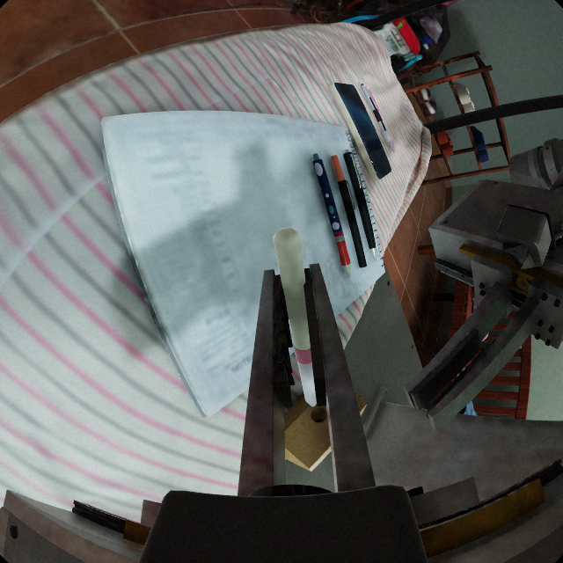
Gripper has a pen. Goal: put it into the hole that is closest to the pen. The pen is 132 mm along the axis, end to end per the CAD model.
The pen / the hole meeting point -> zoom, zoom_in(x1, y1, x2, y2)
zoom_in(250, 360, 350, 460)
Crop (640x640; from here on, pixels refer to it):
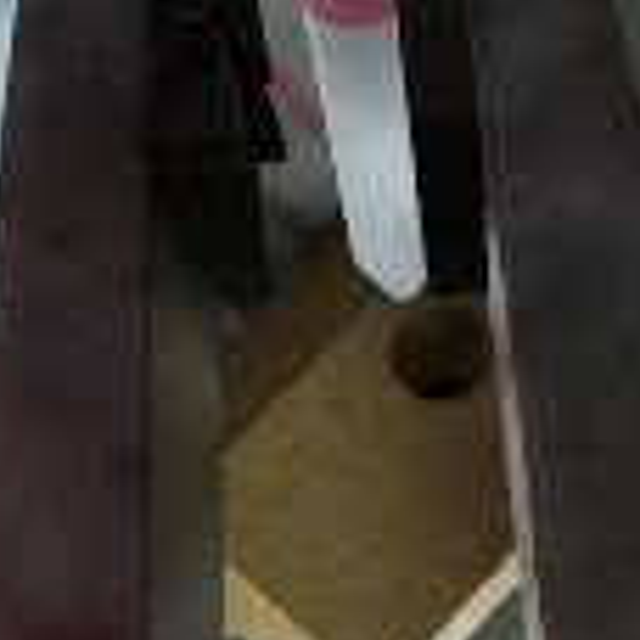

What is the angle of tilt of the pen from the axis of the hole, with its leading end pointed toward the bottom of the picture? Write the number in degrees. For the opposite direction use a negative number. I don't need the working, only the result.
7

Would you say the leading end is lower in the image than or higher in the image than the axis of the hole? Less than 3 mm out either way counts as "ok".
Higher

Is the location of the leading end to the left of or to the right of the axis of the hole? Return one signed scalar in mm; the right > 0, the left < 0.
-3.7
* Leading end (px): (403, 287)
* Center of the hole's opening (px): (441, 353)
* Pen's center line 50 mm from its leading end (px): (368, 56)
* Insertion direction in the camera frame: [0.13, 0.67, 0.73]
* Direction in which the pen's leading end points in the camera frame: [0.15, 0.75, 0.65]

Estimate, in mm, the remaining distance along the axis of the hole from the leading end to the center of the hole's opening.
Unclear when looking along the axis: probably 3 to 24 mm. A side view would help.
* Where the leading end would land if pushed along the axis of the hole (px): (405, 308)
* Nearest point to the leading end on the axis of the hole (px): (441, 334)
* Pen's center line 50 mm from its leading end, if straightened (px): (383, 117)
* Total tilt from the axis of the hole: 7°
